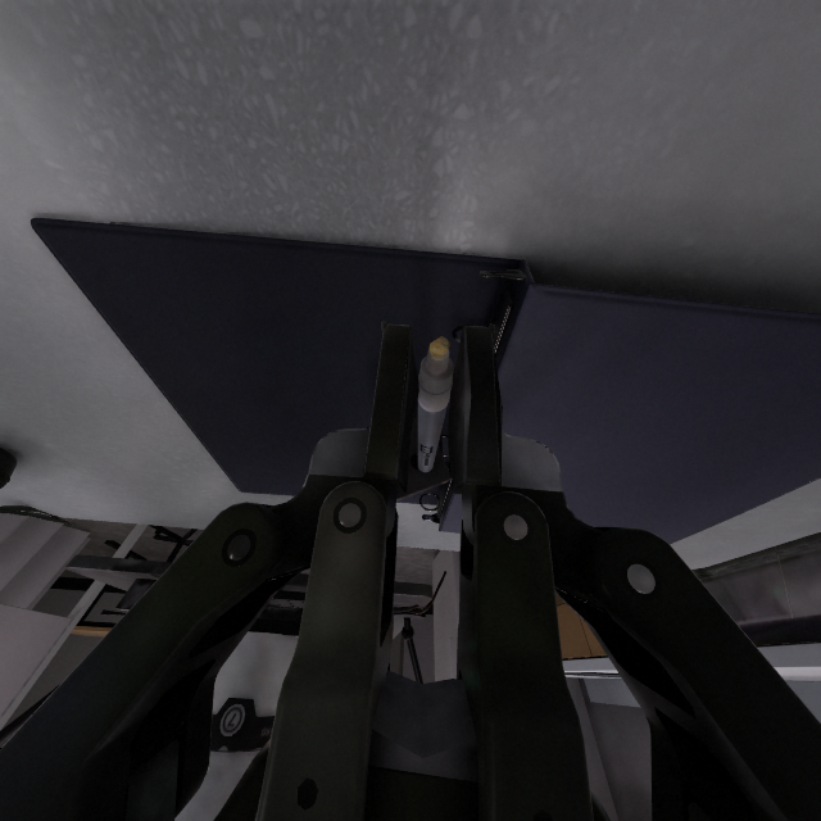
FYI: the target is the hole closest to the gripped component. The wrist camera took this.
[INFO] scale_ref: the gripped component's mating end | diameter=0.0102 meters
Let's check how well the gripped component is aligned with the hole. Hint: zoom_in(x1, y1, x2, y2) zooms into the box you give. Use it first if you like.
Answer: zoom_in(360, 400, 490, 530)
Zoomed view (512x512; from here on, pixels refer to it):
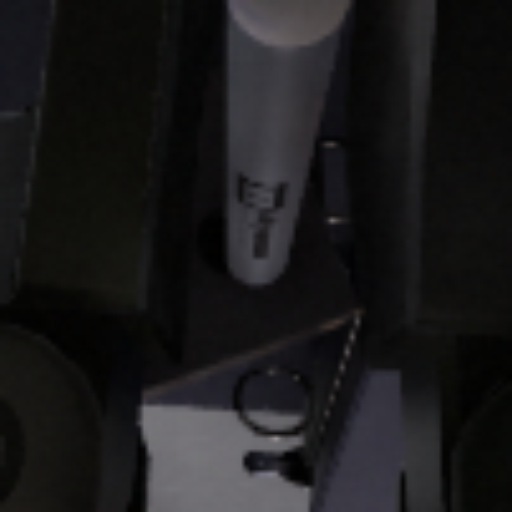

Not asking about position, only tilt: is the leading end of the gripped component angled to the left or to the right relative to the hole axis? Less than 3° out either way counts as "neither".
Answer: right

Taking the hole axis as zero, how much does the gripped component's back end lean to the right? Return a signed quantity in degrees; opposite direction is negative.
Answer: -5

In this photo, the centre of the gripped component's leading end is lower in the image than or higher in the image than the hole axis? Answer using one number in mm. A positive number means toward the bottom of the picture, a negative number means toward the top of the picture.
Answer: 3.0

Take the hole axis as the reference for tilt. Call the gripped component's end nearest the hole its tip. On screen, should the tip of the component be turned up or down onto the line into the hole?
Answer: up

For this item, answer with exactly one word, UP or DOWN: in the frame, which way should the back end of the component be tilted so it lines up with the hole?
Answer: DOWN

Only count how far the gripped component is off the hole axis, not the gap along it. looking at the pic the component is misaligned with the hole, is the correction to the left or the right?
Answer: to the left
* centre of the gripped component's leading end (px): (256, 256)
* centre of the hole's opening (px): (232, 239)
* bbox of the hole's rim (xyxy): [197, 204, 268, 275]
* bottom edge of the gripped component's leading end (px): (257, 286)
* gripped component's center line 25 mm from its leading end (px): (261, 218)
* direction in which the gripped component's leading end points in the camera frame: [0.02, 0.41, 0.91]

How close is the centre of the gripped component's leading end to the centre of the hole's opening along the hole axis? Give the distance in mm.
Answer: Unclear from nearly end-on: about 0 to 5 mm. A look from the side would settle it.
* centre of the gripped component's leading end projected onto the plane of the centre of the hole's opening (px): (255, 257)
